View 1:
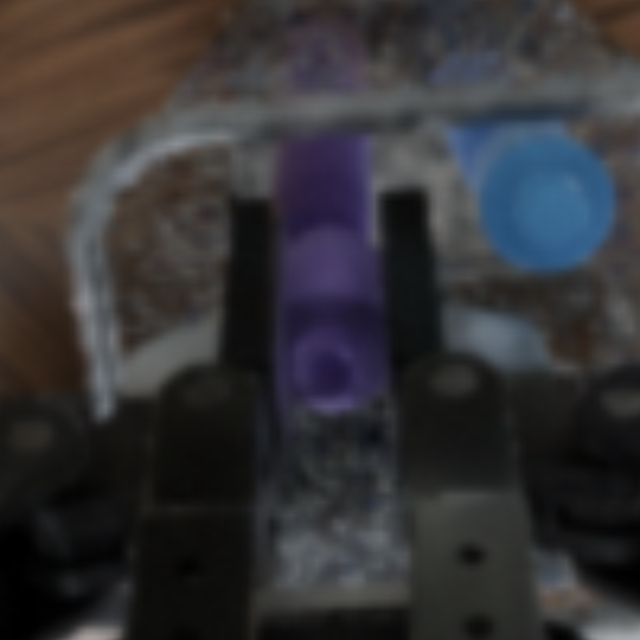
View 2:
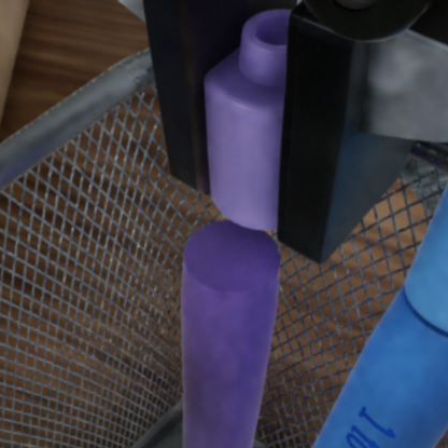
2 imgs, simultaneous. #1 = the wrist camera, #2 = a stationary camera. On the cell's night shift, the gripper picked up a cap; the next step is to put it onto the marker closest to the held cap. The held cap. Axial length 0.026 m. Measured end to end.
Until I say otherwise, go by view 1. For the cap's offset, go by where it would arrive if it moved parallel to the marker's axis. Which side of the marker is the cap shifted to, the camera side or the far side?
The camera side, 3.5 mm.
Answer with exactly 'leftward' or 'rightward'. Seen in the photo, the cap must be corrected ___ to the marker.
leftward
